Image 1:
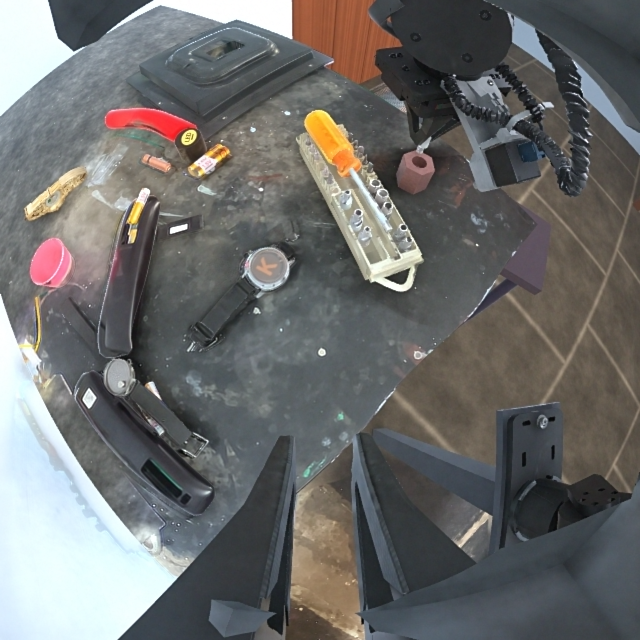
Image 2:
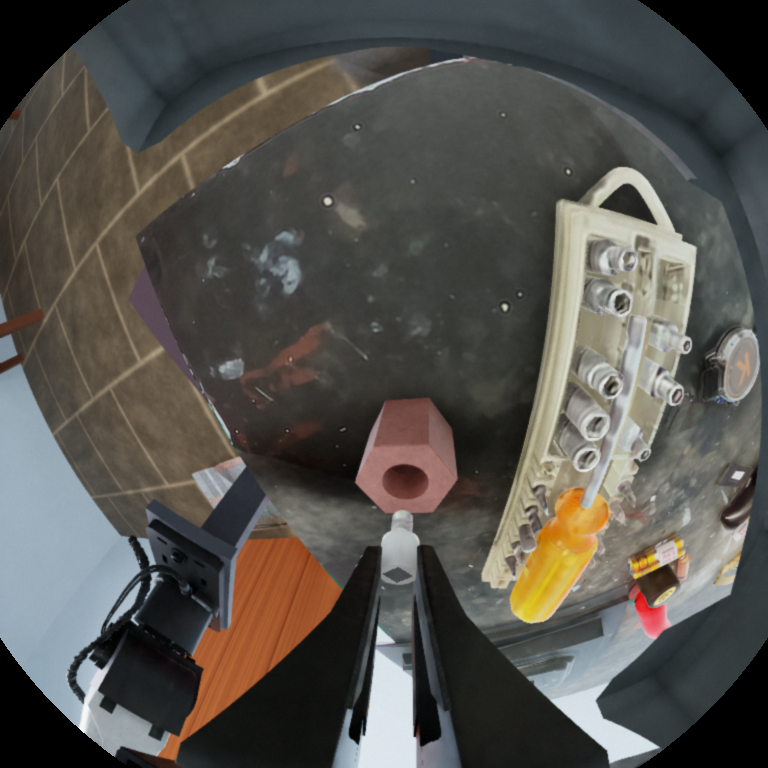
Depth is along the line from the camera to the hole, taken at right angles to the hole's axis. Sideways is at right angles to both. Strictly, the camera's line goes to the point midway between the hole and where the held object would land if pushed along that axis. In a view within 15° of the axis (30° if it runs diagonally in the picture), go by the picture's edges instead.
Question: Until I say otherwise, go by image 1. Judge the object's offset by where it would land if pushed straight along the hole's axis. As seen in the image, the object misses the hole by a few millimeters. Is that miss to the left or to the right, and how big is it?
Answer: To the left, 4.6 mm
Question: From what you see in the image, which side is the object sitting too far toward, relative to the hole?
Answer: The left
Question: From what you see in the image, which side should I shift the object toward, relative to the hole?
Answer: The right
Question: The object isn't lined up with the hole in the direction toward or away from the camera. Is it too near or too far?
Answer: Too far
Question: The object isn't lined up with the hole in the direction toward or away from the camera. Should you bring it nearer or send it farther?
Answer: Nearer
